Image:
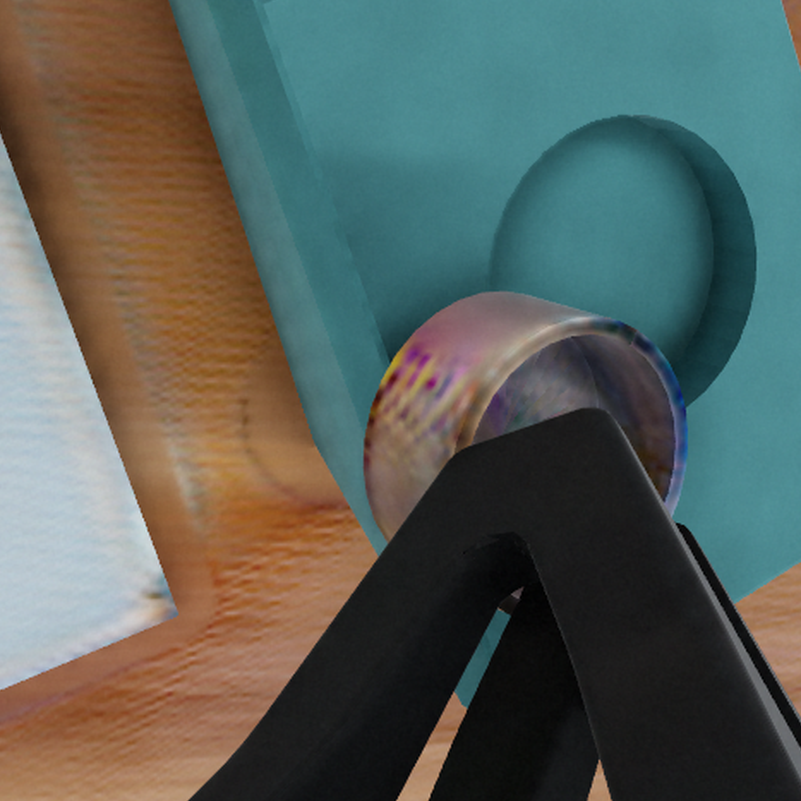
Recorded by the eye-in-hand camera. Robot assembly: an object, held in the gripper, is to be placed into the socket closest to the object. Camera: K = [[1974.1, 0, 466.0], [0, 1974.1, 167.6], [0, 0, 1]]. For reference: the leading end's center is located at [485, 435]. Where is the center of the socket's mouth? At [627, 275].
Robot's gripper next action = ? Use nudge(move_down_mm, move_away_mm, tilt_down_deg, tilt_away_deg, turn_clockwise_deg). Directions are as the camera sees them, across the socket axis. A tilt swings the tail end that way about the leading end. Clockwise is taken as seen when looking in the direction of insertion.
nudge(-18.6, 15.7, 0, -8, 0)
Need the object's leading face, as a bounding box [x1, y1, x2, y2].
[363, 291, 596, 578]
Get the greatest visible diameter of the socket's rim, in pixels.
322
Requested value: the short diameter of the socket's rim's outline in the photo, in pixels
265
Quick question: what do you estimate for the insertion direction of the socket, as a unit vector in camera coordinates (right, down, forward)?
[-0.48, -0.09, 0.87]
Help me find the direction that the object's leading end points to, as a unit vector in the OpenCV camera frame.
[-0.60, -0.13, 0.79]
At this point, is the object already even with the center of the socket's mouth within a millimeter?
No
